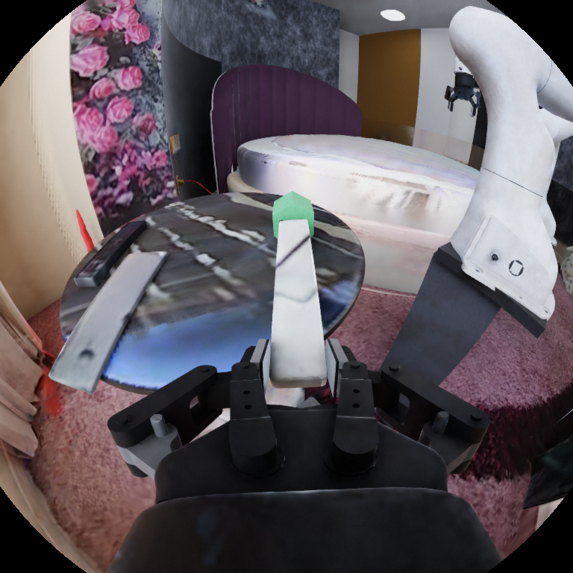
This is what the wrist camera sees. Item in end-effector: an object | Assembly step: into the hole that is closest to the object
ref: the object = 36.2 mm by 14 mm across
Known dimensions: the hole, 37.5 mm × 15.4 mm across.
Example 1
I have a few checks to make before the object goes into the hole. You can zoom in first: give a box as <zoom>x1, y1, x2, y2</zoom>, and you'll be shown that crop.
<zoom>230, 180, 330, 280</zoom>
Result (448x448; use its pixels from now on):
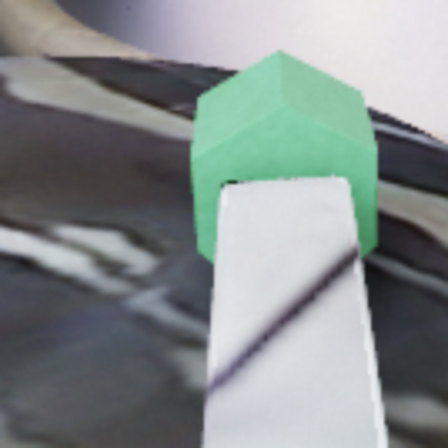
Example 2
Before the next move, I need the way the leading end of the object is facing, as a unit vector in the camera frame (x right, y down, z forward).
[0.01, -0.66, 0.75]
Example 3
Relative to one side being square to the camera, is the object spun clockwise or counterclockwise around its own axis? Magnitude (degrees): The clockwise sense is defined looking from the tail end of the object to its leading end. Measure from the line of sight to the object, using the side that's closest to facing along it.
2° counterclockwise
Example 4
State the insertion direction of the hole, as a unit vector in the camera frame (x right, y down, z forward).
[0.00, -0.64, 0.77]
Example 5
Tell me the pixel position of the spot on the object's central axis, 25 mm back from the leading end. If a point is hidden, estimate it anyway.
(287, 240)
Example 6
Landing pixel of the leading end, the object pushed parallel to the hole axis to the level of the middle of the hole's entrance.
(285, 194)
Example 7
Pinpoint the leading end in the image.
(286, 198)
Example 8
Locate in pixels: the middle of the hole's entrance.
(286, 202)
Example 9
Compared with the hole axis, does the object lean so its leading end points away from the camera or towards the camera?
towards
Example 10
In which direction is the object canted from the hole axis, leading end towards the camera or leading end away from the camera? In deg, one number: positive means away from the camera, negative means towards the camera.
-2
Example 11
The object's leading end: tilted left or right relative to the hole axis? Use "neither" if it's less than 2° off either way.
neither
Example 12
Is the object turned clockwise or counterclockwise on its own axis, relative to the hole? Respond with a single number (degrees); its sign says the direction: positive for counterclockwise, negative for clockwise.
2
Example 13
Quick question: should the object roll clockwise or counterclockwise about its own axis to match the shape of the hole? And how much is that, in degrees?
2° clockwise
